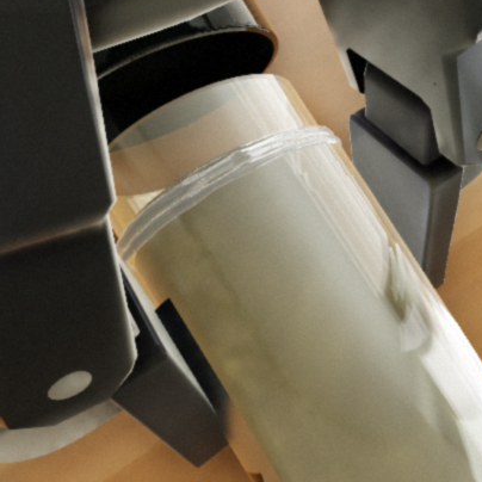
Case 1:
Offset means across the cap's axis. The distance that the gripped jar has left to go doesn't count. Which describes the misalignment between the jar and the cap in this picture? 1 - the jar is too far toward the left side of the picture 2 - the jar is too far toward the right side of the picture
2
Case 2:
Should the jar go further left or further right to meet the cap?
left
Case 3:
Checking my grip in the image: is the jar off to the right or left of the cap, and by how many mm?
Right, 0.7 mm
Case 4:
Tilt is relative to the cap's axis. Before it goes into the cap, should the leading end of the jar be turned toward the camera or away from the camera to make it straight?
toward
